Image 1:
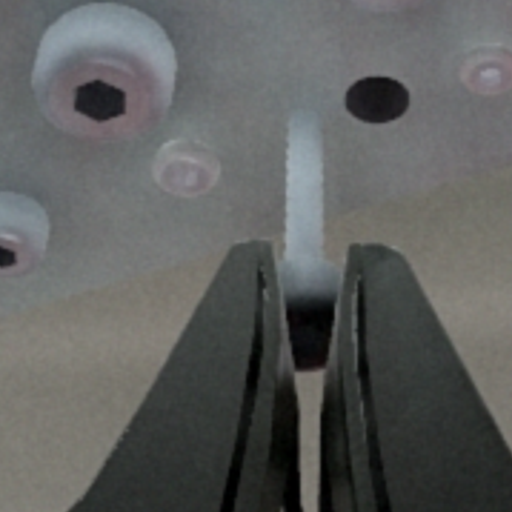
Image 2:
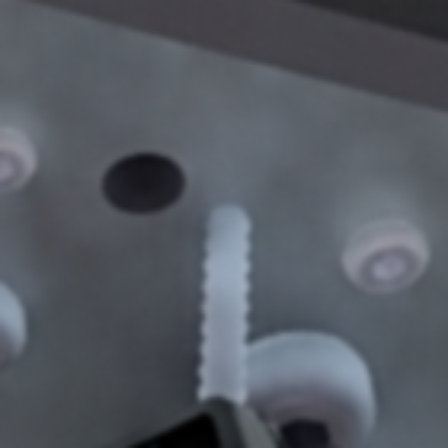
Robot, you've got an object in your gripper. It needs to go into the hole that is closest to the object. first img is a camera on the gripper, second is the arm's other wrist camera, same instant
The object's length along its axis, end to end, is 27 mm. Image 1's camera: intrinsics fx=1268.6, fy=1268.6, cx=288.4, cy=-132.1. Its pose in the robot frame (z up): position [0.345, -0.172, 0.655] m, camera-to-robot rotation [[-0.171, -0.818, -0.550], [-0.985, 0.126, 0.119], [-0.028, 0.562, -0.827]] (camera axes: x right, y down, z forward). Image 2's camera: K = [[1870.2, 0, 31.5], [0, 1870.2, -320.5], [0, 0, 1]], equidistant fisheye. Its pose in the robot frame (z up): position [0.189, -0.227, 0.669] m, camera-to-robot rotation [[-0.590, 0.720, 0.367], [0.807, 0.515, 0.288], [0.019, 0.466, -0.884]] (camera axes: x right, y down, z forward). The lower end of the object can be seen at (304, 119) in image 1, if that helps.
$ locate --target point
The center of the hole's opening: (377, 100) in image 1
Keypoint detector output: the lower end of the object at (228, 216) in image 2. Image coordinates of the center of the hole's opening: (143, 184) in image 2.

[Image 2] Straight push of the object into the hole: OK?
Not yet. Tilt the object's tail end 7° right and 5° closer to the camera, pivoting on its leading end. Shift the object 5.9 mm left and 4.1 mm closer to the camera. Then slide it straight in.
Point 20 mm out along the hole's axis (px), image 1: (384, 275)
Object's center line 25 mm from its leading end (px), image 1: (303, 316)
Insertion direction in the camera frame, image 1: [0.03, -0.56, 0.83]
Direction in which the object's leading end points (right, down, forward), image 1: [0.01, -0.43, 0.90]
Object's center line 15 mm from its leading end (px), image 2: (222, 379)
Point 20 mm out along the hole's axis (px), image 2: (163, 389)
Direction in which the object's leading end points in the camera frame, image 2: [0.10, -0.55, 0.83]
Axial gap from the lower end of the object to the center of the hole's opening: 0.4 mm
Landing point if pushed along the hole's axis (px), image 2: (227, 213)
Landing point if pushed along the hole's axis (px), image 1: (305, 116)
